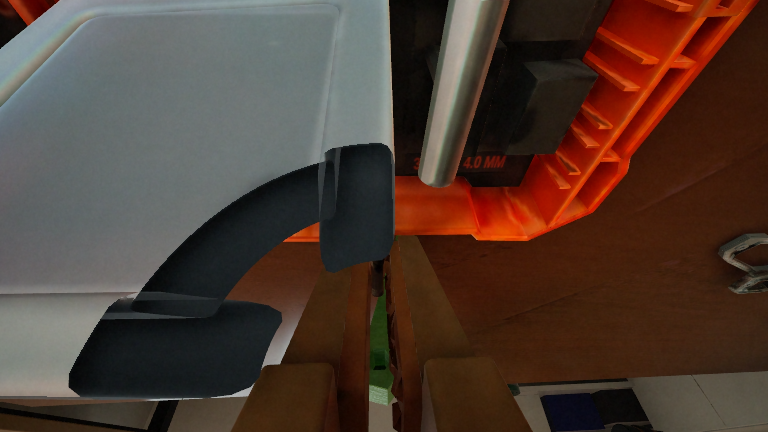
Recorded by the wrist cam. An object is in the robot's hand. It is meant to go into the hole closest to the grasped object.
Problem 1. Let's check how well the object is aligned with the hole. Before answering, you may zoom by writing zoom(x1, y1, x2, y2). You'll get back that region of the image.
zoom(290, 230, 450, 390)
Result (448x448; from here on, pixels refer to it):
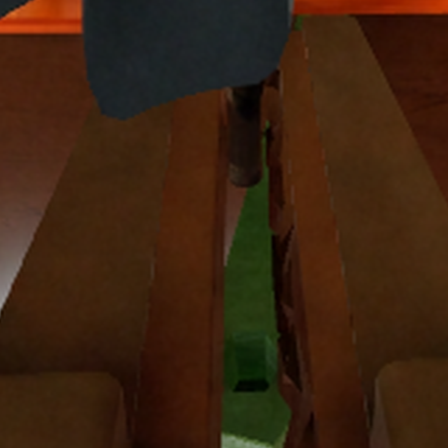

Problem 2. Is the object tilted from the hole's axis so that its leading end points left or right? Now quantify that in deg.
2 deg left

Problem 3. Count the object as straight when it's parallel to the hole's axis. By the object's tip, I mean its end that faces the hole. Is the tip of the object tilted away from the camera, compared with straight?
No

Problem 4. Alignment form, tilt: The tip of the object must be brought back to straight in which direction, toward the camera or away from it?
The tip must be brought back 24° away from the camera.

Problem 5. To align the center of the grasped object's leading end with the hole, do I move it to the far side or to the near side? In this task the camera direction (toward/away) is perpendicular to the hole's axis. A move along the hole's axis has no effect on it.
near side

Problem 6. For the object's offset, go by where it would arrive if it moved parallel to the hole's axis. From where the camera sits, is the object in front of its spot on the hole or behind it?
behind

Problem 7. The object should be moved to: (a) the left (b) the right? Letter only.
a

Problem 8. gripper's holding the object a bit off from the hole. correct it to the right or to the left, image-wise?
to the left
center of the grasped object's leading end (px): (245, 178)
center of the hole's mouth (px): (249, 360)
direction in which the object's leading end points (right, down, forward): [0.01, 0.92, 0.40]
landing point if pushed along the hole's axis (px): (250, 268)
